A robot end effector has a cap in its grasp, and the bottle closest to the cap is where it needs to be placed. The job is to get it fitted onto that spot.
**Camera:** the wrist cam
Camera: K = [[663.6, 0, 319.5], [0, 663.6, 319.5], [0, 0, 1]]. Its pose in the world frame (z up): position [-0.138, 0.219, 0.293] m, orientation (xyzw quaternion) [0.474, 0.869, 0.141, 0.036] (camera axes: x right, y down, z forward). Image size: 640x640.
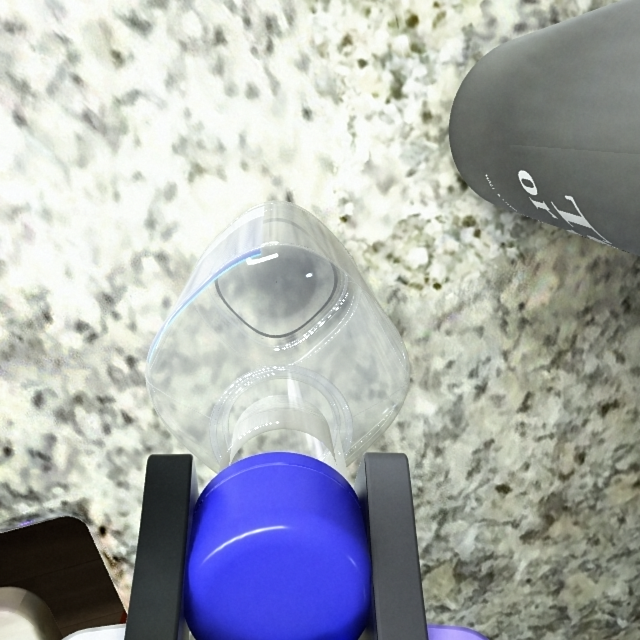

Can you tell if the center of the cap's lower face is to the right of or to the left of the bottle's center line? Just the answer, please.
left

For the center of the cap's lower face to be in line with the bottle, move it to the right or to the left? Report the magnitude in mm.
1.2 mm right

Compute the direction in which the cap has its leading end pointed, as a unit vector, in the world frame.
[0.00, 0.00, -1.00]

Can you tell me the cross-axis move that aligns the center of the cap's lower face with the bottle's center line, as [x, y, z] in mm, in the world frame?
[-1.0, 0.8, 0.0]

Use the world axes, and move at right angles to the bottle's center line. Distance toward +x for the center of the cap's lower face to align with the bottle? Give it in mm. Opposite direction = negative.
-1.0

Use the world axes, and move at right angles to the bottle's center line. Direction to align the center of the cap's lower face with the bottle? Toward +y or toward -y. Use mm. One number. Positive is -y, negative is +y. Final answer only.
-0.8

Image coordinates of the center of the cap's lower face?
[278, 529]

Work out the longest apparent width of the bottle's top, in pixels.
130

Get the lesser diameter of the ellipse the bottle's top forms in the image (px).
115

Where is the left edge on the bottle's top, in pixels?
[217, 482]

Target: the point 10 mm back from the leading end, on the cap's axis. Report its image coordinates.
[278, 565]

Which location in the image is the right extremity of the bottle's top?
[348, 477]

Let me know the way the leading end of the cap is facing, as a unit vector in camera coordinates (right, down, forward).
[-0.08, -0.28, 0.96]

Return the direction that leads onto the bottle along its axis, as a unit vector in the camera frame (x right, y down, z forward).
[-0.07, -0.28, 0.96]

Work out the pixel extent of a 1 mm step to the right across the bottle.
5.1

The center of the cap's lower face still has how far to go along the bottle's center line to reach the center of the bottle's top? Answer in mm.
15.9 mm

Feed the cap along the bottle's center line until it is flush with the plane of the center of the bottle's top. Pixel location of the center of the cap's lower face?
[277, 481]

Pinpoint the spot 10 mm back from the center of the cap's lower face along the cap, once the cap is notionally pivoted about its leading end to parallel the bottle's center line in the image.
[278, 566]

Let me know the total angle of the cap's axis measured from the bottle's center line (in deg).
0
